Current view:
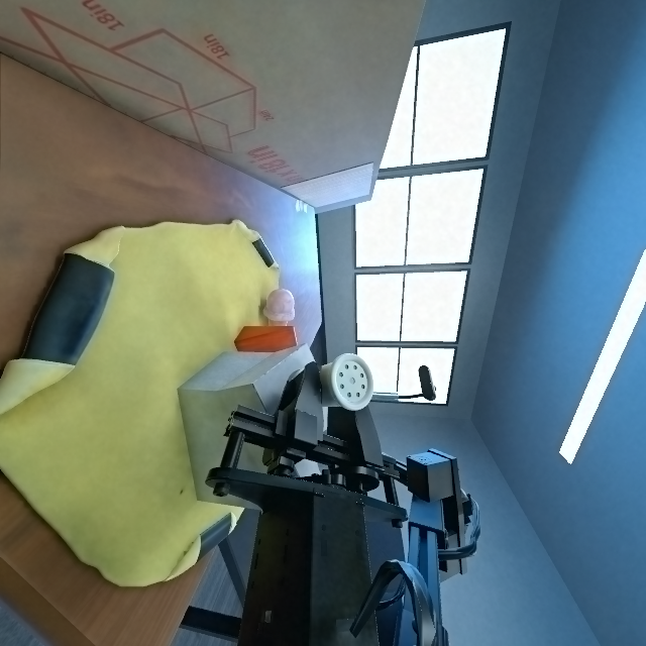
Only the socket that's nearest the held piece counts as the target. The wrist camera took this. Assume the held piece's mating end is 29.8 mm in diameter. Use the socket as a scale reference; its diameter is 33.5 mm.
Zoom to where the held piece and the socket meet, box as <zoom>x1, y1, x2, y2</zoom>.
<zoom>260, 320, 400, 460</zoom>
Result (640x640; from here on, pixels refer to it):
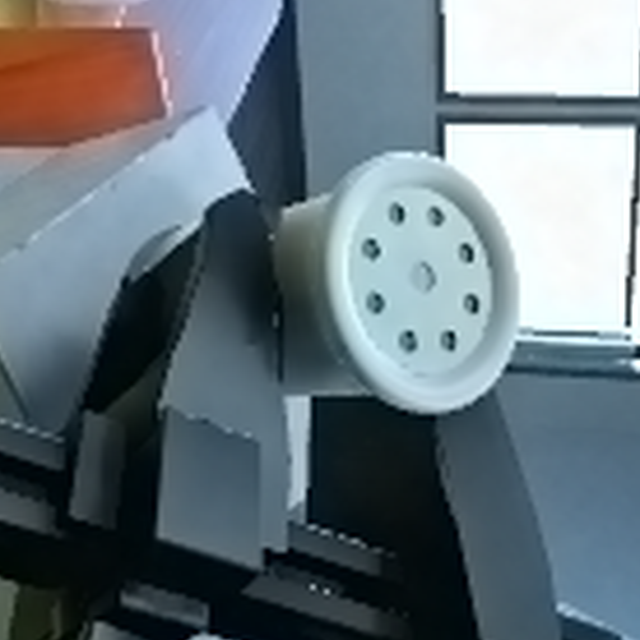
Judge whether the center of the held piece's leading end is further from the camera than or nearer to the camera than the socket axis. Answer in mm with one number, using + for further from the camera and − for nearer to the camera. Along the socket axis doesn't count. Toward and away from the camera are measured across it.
-0.5
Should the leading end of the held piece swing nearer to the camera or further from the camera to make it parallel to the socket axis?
nearer
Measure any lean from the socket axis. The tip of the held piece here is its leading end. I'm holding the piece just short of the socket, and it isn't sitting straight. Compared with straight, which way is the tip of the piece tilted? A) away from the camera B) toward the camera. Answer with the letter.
A
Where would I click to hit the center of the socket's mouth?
(191, 333)
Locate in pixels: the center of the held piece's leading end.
(222, 315)
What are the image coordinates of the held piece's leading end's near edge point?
(134, 328)
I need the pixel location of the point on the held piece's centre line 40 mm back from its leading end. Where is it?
(380, 285)
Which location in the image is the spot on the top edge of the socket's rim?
(179, 226)
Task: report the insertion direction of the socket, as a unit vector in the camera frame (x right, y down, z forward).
[-0.79, 0.27, 0.55]
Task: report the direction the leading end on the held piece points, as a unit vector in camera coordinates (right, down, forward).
[-0.54, 0.32, 0.78]
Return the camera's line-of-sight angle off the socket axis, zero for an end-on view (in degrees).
47 degrees
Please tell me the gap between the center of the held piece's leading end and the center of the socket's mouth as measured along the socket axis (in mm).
7.3 mm
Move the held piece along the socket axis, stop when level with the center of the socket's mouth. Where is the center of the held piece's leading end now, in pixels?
(188, 320)
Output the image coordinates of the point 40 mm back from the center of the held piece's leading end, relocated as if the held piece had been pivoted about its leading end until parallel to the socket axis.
(449, 281)
